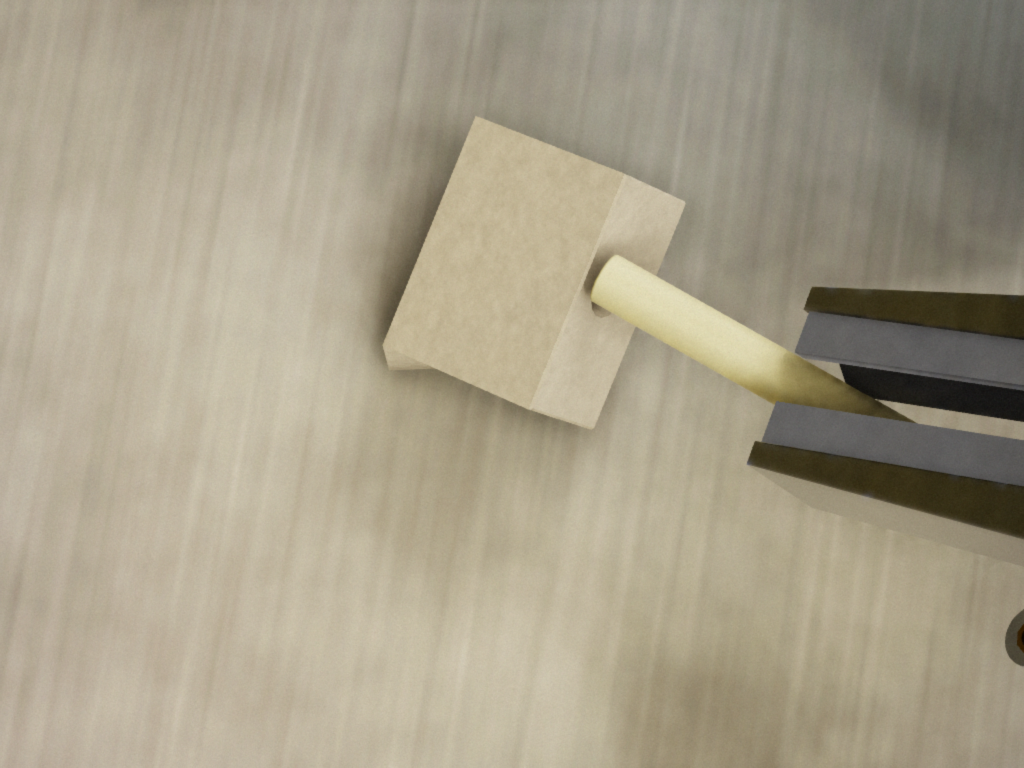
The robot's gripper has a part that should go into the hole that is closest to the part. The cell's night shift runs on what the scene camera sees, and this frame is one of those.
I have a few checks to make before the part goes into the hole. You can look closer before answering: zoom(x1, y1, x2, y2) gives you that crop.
zoom(500, 100, 780, 380)
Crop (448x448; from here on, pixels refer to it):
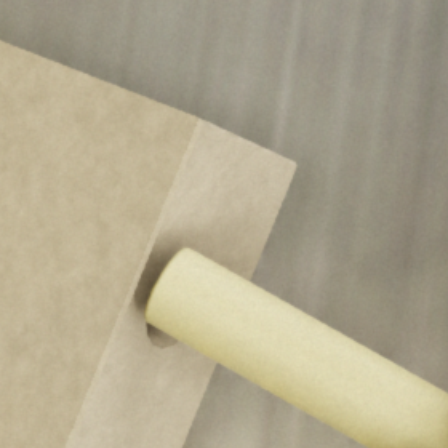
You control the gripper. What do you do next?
Tilt the part's rear end 7 degrees toward the top of the picture and 18 degrees toward the viewer, pivoting on its leading end. Move the part 1.2 mm toward the bottom of the picture and 8.1 mm away from the viewer. Then push it straight in.
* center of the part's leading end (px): (165, 283)
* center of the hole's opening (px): (177, 300)
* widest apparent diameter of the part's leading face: 86 px
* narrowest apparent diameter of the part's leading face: 19 px
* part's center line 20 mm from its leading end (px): (322, 372)
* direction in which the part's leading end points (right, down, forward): [-0.84, -0.49, 0.23]
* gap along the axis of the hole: 2.6 mm
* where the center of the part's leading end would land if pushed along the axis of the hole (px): (146, 275)
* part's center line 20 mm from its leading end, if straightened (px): (313, 344)
